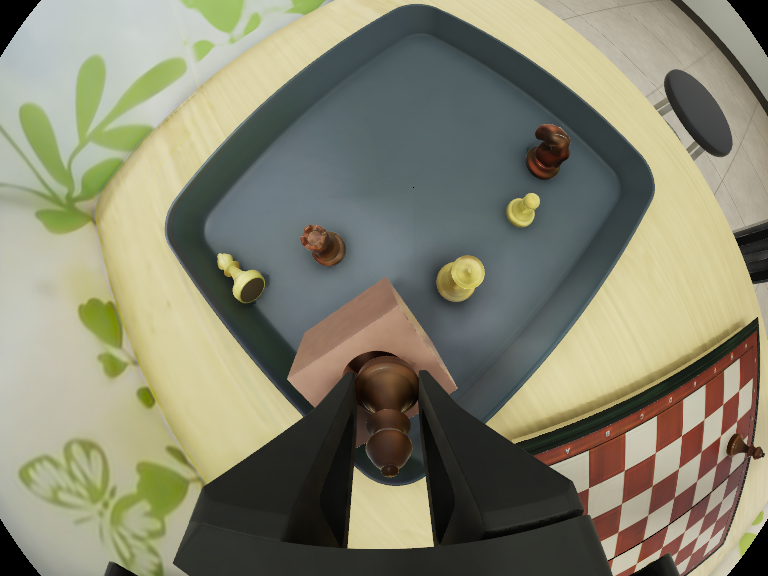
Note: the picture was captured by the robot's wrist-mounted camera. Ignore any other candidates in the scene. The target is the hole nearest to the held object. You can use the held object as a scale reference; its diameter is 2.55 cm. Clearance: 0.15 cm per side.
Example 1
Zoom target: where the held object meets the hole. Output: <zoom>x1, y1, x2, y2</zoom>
<zoom>300, 310, 520, 530</zoom>
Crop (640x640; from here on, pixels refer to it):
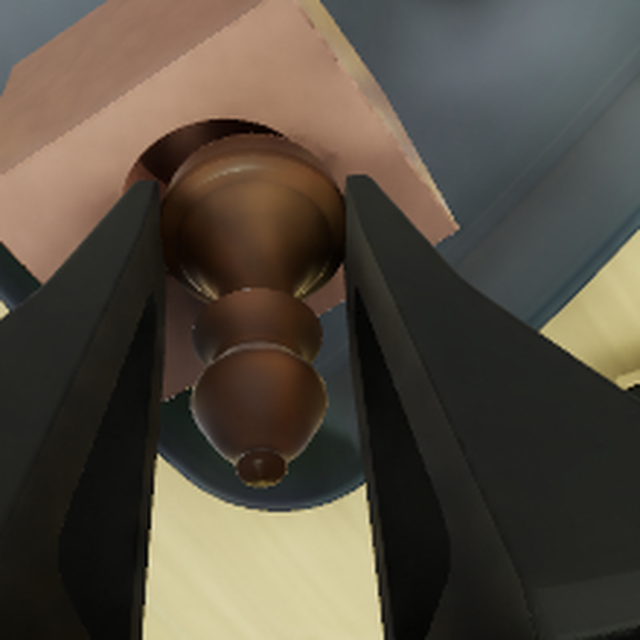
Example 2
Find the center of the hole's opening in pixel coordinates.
(221, 207)
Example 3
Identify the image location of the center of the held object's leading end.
(253, 208)
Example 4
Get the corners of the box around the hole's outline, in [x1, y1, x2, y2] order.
[121, 118, 321, 287]
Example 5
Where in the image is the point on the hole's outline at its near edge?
(207, 119)
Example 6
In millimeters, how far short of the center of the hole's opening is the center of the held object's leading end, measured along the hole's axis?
3.2 mm
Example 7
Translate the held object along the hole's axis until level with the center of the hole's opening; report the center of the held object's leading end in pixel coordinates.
(250, 196)
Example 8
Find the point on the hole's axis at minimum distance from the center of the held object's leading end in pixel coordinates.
(223, 219)
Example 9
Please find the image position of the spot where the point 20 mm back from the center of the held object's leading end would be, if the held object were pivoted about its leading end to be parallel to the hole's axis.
(269, 294)
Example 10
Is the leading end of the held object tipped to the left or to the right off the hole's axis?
Right
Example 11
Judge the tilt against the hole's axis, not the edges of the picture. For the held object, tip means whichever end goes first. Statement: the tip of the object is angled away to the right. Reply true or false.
true
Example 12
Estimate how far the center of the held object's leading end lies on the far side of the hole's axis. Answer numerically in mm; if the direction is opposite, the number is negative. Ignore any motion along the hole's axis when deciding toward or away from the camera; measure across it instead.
-1.2
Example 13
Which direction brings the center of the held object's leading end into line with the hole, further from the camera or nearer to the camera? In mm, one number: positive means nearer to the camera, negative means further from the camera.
-1.2
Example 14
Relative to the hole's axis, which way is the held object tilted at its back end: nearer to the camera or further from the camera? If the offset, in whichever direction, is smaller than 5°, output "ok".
ok
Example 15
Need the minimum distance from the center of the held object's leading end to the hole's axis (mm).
4.5
